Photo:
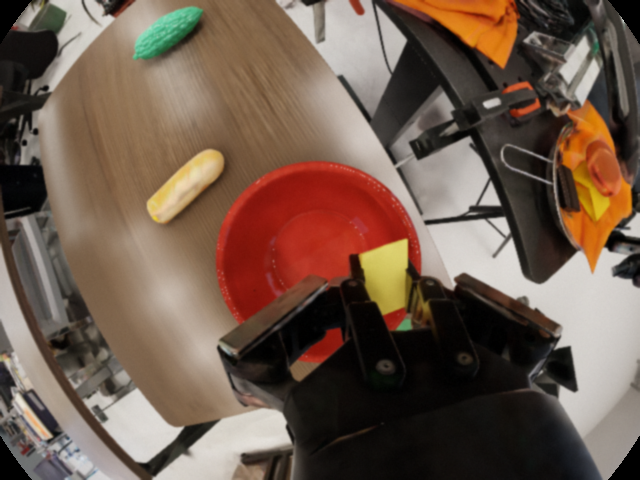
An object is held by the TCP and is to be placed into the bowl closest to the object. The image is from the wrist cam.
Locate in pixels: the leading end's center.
[373, 276]
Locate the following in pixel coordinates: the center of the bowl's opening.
[314, 271]
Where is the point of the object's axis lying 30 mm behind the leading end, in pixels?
[381, 280]
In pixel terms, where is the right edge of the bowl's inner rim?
[413, 271]
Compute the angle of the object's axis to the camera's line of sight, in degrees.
10 degrees
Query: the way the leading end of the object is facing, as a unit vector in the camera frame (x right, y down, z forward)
[0.05, 0.07, 1.00]
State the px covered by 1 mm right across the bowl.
1.4
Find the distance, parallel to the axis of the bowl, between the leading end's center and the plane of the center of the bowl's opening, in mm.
Unclear when looking along the axis: roughly 3 to 23 mm. A look from the side would settle it.
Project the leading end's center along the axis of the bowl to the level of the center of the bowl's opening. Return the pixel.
[371, 274]
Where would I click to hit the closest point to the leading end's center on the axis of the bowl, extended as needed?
[314, 274]
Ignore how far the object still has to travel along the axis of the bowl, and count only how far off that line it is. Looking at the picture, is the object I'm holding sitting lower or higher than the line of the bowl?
lower
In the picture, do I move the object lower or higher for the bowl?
Move it higher in the picture.
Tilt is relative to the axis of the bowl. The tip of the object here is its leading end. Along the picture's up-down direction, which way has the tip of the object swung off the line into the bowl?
Downward
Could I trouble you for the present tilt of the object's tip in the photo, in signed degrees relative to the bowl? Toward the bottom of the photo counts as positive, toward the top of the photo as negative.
+11°
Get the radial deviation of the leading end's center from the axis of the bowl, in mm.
41.9 mm
